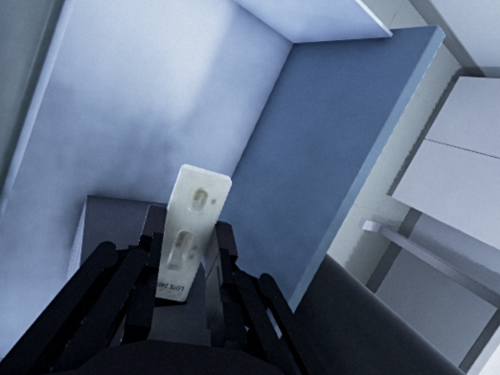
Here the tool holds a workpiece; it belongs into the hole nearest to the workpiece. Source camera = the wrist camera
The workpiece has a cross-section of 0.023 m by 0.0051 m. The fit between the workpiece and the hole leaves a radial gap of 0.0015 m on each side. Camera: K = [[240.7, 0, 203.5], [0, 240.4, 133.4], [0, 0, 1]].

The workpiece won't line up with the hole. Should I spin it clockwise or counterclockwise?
Spin it 17° counterclockwise.

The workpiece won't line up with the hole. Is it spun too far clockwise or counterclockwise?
It's spun 17° too far clockwise.

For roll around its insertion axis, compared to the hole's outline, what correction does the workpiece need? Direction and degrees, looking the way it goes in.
Counterclockwise 17°

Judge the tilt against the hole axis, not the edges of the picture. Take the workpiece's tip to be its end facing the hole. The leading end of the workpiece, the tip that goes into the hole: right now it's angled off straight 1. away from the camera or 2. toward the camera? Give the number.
1

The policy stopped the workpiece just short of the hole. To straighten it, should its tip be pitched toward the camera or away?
Its tip should be pitched toward the camera.

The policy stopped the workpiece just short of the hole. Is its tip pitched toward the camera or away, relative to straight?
Its tip is pitched away from the camera.
